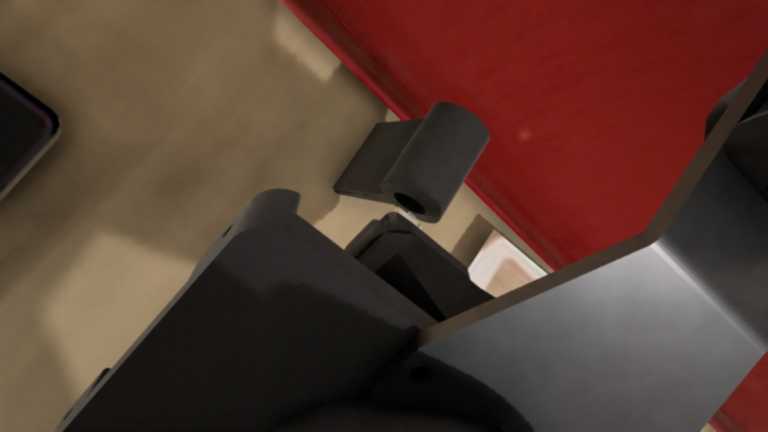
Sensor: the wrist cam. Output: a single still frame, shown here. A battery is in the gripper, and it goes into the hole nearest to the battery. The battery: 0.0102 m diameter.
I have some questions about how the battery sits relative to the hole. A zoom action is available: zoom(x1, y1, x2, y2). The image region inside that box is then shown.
zoom(370, 150, 470, 250)
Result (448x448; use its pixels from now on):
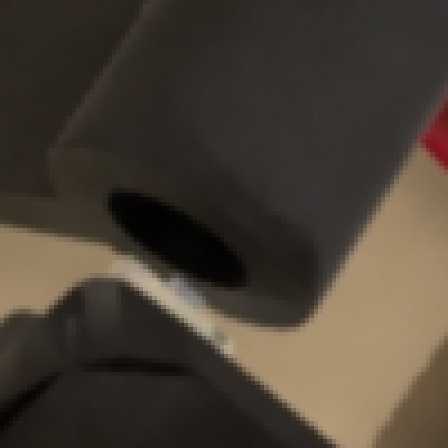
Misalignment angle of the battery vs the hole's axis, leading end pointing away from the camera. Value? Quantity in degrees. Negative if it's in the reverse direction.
-17.9
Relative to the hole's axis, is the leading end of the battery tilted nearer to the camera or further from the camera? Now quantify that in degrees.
17.9° nearer
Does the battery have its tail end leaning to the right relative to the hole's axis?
no
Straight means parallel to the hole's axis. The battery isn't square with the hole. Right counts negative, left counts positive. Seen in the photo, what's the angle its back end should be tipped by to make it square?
-7.4°
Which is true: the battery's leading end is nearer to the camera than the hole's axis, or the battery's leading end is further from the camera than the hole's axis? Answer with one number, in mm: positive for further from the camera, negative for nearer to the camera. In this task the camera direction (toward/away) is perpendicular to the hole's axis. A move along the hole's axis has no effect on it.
0.1
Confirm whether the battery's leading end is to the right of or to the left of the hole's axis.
right
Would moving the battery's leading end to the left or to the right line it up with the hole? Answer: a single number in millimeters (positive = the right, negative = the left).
-2.6
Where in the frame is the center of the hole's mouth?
(176, 240)
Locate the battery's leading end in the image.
(190, 287)
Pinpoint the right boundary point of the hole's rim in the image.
(248, 285)
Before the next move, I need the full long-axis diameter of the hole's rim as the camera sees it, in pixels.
169
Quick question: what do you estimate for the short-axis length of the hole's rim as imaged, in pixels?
52
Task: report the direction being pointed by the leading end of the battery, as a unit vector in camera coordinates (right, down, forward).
[0.64, -0.77, -0.04]
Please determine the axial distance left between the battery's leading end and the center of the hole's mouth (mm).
2.4
